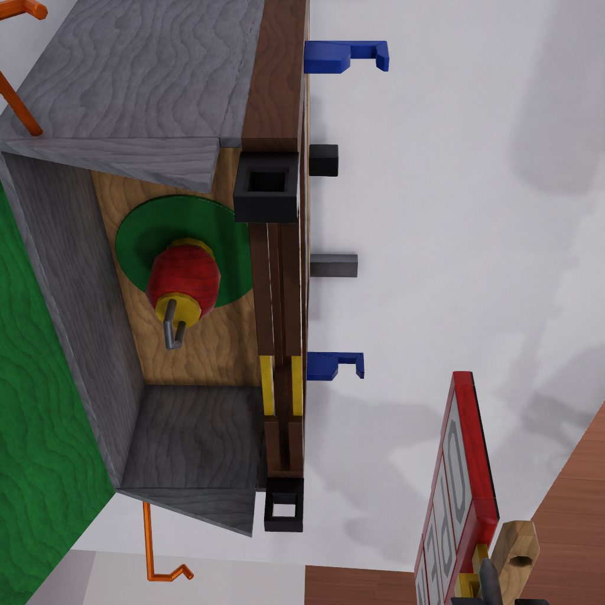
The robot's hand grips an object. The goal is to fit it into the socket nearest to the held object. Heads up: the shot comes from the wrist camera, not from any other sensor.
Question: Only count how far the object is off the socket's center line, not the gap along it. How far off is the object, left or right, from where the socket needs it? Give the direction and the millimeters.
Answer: 9.3 mm left
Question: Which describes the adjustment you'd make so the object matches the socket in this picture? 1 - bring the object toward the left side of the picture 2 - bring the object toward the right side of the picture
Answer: 2
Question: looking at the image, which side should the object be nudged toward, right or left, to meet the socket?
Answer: right
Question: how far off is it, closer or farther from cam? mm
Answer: closer, 7.3 mm
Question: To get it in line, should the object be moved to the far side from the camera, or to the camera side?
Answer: To the far side from the camera, 7.3 mm.
